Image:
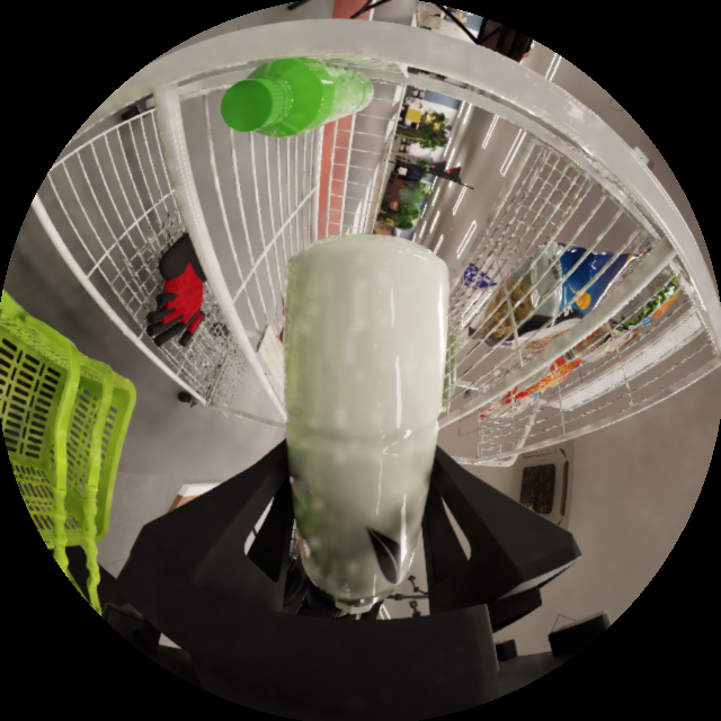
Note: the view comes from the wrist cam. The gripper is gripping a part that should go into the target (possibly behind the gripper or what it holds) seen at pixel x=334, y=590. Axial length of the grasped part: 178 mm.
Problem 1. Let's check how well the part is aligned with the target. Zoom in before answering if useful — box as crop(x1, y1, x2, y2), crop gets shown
crop(250, 470, 440, 660)
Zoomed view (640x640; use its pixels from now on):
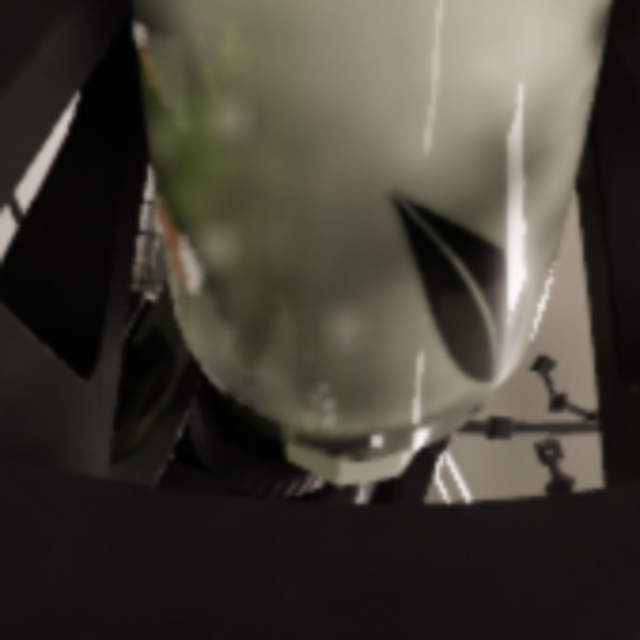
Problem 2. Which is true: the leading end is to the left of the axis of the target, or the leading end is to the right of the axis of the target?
Right
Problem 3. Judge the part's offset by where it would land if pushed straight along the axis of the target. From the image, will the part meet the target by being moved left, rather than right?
Yes
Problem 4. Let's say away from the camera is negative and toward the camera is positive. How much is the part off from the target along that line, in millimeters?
+1.8 mm
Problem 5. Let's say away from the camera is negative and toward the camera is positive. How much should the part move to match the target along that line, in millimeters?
-1.8 mm
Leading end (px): [351, 428]
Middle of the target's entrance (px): [283, 405]
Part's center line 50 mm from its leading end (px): [358, 275]
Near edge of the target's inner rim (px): [251, 457]
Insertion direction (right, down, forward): [-0.25, 0.96, 0.14]
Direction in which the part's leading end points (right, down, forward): [-0.03, 0.99, 0.13]
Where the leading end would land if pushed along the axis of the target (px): [344, 439]
